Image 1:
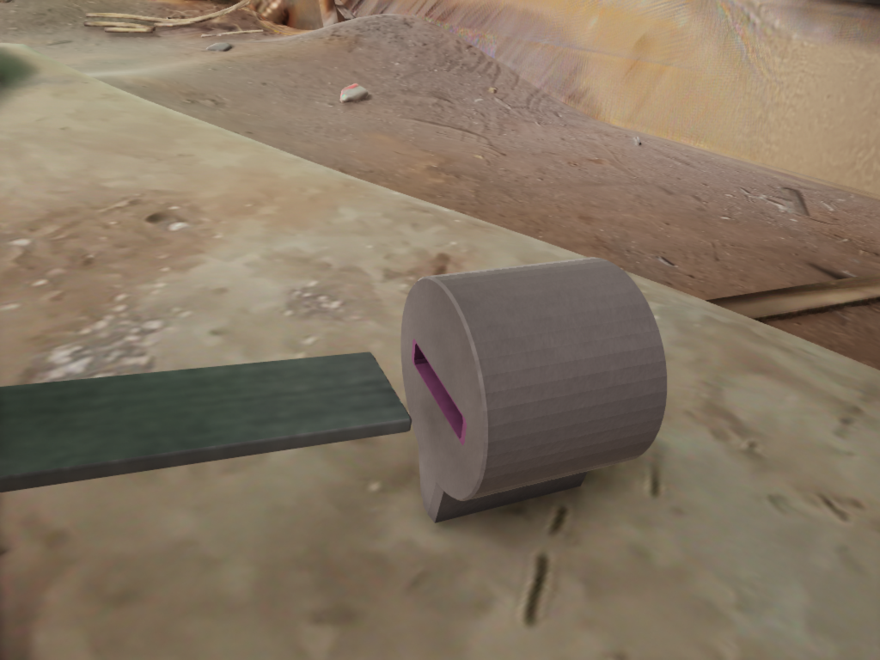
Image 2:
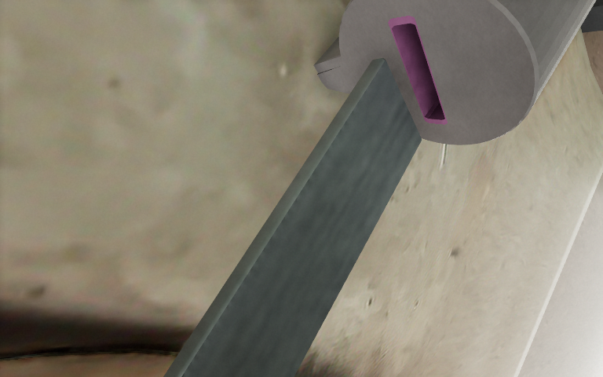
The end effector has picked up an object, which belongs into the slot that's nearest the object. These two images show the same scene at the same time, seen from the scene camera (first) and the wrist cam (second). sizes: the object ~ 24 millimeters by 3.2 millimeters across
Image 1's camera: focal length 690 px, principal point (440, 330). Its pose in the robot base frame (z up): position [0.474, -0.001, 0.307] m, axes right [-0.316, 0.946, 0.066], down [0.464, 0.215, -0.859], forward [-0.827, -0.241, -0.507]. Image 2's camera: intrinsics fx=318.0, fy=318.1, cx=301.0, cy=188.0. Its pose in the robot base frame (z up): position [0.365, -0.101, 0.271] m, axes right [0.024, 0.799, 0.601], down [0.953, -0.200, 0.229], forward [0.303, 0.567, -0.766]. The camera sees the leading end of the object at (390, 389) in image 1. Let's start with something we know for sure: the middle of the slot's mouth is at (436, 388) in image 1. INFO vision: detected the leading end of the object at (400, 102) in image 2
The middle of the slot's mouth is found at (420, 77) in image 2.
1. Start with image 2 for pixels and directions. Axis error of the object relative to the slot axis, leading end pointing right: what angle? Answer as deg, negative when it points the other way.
-5

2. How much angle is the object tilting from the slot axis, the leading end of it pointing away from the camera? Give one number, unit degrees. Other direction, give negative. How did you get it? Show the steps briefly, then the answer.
If it were straight, the object would be seen about 54° from end-on
It's seen about 52° from end-on
Its tail end leans 54 - 52 = 2° towards the camera, so its leading end points away from the camera
Answer: 2

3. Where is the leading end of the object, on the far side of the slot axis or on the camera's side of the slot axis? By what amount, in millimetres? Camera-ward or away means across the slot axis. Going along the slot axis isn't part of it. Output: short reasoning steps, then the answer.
Image 2: leading end at (400, 102), slot at (420, 77)
Image 1: leading end at (390, 389), slot at (436, 388)
Let g be the gap along the axis, d the offset away from image 2's camera, and s the offset to the right in image 2
s ≈ -0.3 mm
In image 2 it looks 6.2 mm out along the axis: 0.76 g + 0.65 d = 6.2
In image 1 it looks -1.5 mm across the axis (down is positive): 1.0 d - 0.1 s = -1.5
Solving: g = 9.5 mm, d = -1.5 mm
Answer: Camera's side, 1.5 mm
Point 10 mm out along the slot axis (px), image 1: (389, 396)
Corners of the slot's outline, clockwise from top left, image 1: (415, 342), (463, 417), (460, 440), (413, 363)
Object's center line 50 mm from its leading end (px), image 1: (113, 422)
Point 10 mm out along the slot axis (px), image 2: (397, 108)
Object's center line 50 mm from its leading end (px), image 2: (274, 314)
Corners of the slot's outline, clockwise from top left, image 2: (390, 26), (414, 22), (445, 120), (425, 118)
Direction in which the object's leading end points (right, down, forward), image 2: [0.52, -0.81, 0.28]
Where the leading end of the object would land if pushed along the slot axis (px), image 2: (422, 72)
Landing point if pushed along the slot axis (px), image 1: (434, 381)

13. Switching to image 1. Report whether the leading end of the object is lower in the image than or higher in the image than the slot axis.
Higher

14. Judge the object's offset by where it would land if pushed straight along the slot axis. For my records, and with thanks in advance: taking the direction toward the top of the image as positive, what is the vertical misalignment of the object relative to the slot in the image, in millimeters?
+1.5 mm

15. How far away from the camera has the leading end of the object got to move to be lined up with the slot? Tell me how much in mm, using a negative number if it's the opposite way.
-0.5
